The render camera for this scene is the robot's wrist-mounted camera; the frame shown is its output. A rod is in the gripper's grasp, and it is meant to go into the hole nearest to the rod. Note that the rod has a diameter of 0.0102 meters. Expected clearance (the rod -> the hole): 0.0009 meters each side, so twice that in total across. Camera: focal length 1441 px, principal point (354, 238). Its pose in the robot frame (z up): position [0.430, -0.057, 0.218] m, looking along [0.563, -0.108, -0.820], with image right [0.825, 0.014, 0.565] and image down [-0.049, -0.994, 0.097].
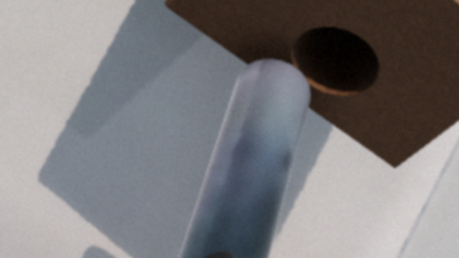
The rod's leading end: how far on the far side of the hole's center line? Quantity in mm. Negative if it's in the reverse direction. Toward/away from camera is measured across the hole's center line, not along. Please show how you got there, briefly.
Leading end at (275, 85), hole at (335, 61)
Gap along the axis ≈ 2.4 mm
Pushed straight in, it lands at (279, 74)
Its miss has a component of 30.3 px away from the camera
Scale that way ≈ 5.34 px/mm
Offset = 30.3 / 5.34 = 5.7 mm
Answer: 5.7

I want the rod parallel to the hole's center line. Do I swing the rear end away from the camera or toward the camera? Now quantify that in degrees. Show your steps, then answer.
Leading end at (275, 85)
30 mm back along its center line: (230, 238)
If it were straight, that would be at (214, 250)
The difference has a component of 15.2 px toward the camera
At about 5.1 px/mm, that's 15.2 / 5.1 = 3.0 mm
Its rear end leans asin(3.0 / 30) = 6° that way, so its leading end points away from the camera
Answer: Away, 6°

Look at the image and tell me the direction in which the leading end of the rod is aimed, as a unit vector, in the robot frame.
[0.55, 0.61, -0.57]

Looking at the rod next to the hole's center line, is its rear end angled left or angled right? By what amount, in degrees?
Right, 2°

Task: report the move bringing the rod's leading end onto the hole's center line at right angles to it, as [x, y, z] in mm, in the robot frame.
[4.2, 1.7, 7.4]

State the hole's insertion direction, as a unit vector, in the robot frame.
[0.57, 0.67, -0.48]

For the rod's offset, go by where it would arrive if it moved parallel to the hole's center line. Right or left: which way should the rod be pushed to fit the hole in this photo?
It should be pushed to the right.

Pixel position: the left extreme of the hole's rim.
(292, 46)

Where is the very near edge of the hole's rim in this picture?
(346, 30)

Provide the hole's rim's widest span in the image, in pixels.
90 px

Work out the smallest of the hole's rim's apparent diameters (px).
66 px

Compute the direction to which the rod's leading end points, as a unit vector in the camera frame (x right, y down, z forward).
[0.14, -0.69, 0.71]

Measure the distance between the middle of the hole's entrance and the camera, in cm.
19.4 cm

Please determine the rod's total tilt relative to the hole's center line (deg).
6°
